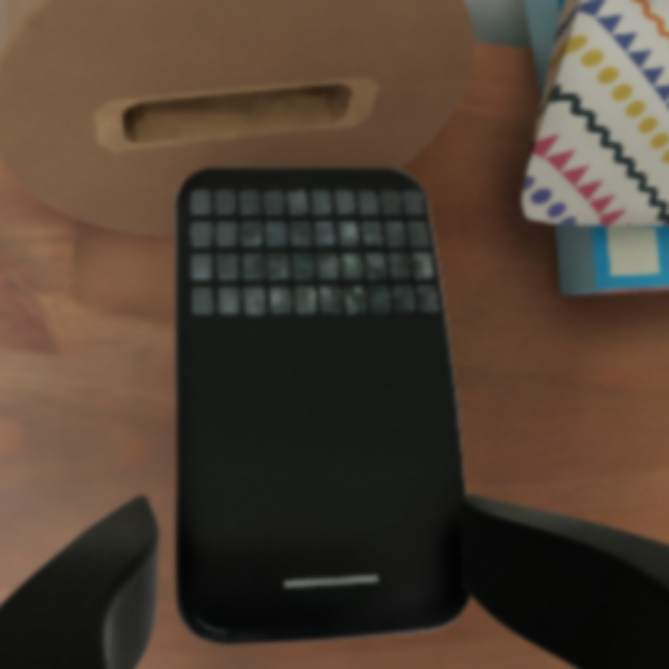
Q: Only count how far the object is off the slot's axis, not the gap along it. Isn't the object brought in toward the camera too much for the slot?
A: Yes
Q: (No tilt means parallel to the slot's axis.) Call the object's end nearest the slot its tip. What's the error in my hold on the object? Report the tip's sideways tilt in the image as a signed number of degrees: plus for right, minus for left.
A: 8°
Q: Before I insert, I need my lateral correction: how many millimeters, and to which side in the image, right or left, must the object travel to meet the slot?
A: 11 mm, left
